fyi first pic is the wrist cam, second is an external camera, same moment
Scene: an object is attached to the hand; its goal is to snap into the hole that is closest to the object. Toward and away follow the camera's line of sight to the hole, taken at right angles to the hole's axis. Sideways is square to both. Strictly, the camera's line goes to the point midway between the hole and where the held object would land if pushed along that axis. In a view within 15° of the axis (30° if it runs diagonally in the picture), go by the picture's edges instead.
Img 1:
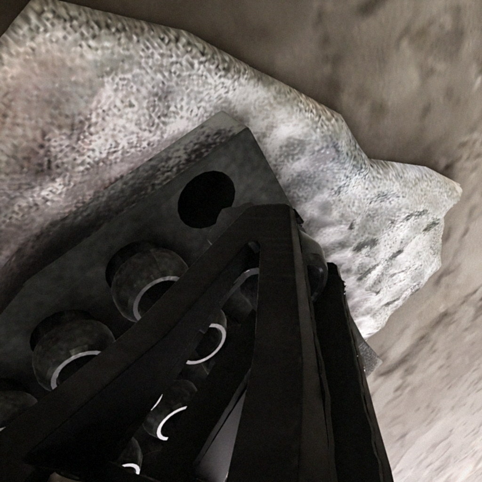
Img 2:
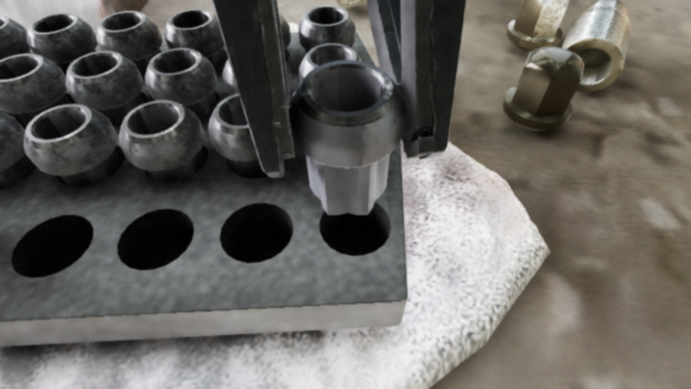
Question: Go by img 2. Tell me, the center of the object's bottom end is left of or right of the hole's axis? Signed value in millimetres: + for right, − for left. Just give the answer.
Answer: -1.7
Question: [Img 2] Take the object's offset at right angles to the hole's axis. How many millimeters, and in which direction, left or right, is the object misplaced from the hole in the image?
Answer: 1.7 mm, left
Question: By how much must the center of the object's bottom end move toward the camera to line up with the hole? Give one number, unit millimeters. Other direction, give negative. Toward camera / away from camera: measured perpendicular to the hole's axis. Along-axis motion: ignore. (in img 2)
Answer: 0.2
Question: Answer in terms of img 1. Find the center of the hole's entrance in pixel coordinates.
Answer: (207, 200)
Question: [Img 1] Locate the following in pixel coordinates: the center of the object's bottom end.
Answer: (234, 229)
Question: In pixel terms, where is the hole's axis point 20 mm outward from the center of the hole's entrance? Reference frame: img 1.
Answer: (243, 236)
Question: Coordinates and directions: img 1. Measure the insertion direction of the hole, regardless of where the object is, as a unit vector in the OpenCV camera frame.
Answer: [-0.52, -0.52, 0.68]
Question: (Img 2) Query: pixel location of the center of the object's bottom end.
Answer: (348, 188)
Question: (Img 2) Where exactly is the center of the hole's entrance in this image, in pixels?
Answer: (355, 225)
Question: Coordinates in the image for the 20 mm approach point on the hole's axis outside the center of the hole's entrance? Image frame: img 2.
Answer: (355, 172)
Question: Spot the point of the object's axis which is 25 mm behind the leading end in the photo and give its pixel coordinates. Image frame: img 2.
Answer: (347, 101)
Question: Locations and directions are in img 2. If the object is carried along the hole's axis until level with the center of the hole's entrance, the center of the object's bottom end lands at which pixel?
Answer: (348, 224)
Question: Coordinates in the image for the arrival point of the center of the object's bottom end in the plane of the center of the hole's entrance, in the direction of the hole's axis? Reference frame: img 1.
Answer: (208, 204)
